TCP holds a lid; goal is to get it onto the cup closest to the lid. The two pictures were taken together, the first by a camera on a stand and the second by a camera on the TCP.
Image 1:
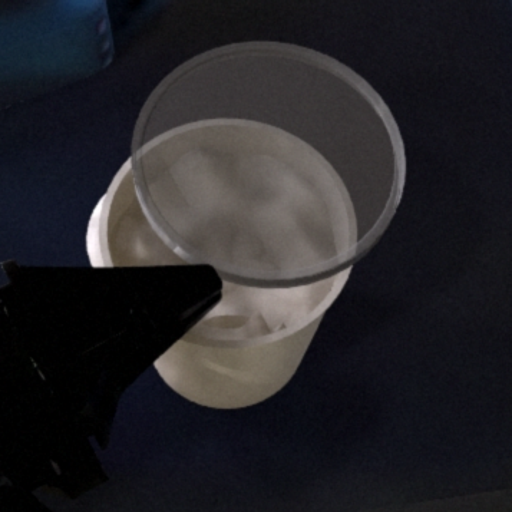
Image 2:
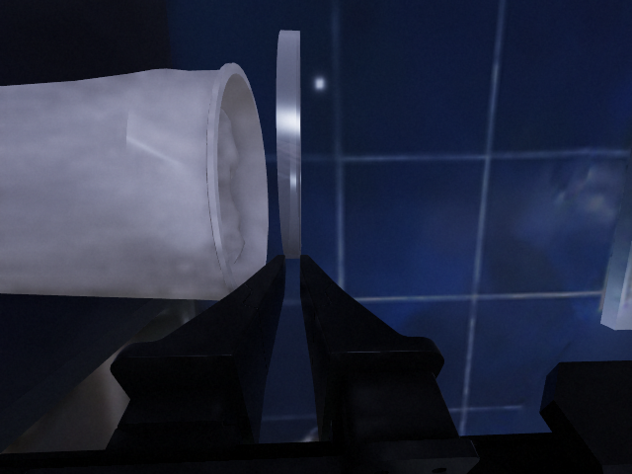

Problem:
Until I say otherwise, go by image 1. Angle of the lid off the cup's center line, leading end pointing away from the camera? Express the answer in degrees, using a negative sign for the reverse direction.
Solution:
1
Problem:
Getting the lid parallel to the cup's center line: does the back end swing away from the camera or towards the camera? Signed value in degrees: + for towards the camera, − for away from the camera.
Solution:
-1
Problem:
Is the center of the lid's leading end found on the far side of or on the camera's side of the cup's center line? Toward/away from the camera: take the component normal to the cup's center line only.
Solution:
far side
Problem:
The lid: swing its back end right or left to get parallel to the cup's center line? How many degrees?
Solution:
left, 1°
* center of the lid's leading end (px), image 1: (268, 164)
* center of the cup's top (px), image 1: (229, 226)
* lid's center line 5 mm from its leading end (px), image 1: (269, 158)
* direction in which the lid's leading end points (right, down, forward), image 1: [-0.09, 0.36, 0.93]
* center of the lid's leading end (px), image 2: (285, 157)
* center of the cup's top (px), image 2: (252, 193)
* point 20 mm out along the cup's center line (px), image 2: (291, 192)
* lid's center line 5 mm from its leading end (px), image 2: (294, 157)
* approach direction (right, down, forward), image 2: [-1.00, 0.02, -0.03]
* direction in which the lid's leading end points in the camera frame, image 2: [-1.00, 0.00, -0.05]
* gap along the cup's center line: 16.5 mm
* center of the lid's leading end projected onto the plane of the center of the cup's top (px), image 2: (256, 157)
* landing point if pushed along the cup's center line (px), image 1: (266, 184)
